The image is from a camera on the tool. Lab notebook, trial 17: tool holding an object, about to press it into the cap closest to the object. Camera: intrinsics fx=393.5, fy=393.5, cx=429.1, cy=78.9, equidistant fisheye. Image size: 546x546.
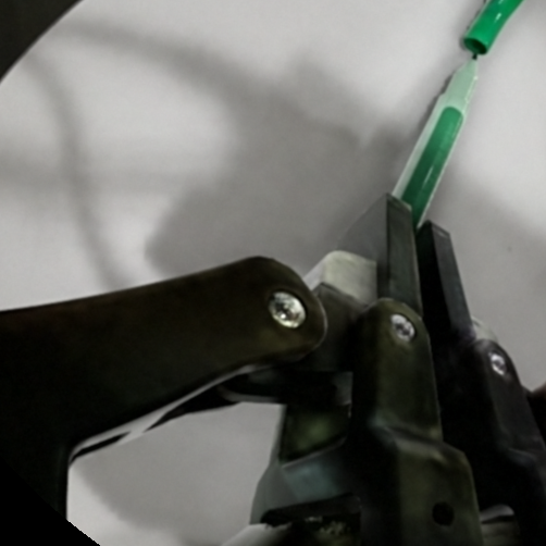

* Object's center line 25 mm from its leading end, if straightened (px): (444, 108)
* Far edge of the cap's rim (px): (472, 51)
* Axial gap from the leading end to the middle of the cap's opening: 0.9 mm
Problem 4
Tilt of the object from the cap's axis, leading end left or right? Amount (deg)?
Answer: 5 deg left
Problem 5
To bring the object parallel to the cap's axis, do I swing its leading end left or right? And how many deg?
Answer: 5 deg right
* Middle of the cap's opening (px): (475, 46)
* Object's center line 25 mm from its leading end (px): (454, 103)
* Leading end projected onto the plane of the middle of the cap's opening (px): (478, 51)
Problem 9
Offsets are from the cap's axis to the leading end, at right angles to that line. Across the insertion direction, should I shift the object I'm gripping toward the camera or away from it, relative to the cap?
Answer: I should shift it toward the camera.
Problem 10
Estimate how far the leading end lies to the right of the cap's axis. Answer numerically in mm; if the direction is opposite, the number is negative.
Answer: 1.7
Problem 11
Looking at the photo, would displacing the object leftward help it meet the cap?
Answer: Yes
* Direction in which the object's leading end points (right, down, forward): [0.37, -0.70, 0.61]
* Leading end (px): (477, 52)
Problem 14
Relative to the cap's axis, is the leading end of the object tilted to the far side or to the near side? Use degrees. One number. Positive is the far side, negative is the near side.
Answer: 14
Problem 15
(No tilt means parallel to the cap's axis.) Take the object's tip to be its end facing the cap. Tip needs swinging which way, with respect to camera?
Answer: Toward the camera.
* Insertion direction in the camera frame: [0.49, -0.78, 0.40]
